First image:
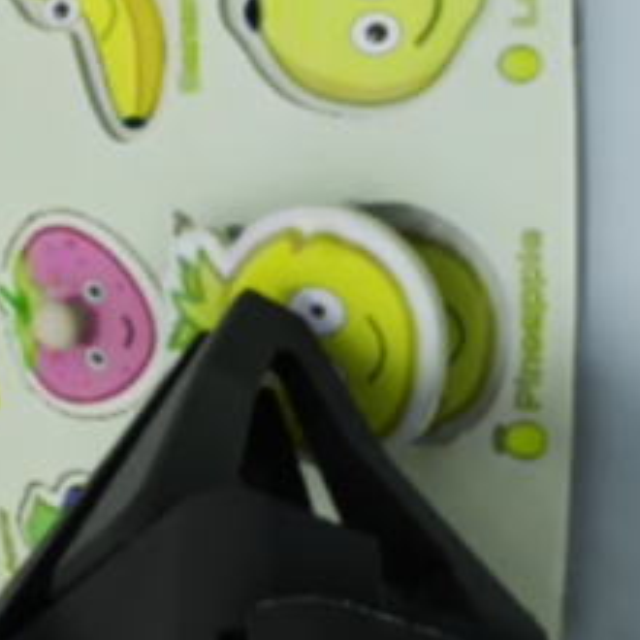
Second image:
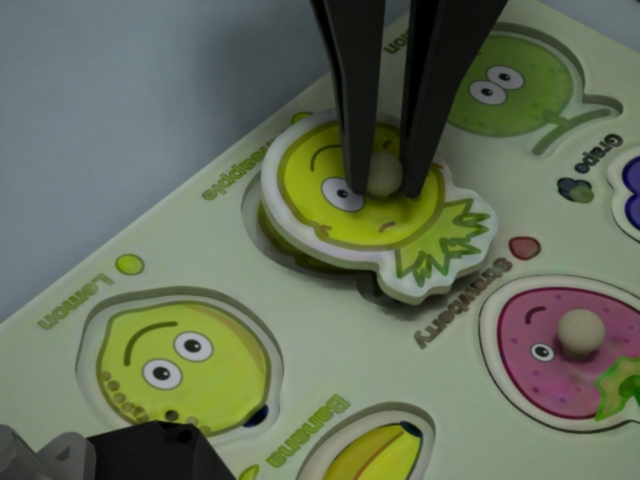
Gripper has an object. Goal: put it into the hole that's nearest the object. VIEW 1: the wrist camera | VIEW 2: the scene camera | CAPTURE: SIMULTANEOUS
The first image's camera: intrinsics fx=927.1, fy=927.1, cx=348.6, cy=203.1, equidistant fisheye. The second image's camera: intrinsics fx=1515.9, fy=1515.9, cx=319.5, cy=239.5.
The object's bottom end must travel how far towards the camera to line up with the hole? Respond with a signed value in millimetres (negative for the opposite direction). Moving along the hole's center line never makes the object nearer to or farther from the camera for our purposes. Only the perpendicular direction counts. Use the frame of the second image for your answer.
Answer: -5.6
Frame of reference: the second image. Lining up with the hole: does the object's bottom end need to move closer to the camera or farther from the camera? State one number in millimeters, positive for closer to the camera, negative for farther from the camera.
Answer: -5.6
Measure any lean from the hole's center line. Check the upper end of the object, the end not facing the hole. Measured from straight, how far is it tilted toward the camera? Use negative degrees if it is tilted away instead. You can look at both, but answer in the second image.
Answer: 6°
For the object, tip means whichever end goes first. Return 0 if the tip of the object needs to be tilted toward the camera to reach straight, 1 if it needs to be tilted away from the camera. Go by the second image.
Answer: 0
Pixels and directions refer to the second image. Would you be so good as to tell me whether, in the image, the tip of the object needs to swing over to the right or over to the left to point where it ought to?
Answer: It needs to swing 6° over to the right.
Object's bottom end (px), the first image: (295, 336)
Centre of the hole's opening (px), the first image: (353, 330)
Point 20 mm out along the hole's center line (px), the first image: (315, 358)
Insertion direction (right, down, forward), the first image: [0.36, -0.13, 0.93]
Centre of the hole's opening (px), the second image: (357, 220)
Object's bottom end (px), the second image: (377, 204)
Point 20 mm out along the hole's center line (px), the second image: (361, 169)
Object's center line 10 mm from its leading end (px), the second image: (383, 182)
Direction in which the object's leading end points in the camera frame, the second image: [-0.13, 0.58, 0.80]
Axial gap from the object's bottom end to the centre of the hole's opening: 12.7 mm
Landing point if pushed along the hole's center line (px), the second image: (373, 237)
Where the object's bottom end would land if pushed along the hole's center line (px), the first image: (320, 320)
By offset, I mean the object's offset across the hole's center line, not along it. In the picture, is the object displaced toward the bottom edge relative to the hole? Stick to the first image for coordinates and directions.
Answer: No
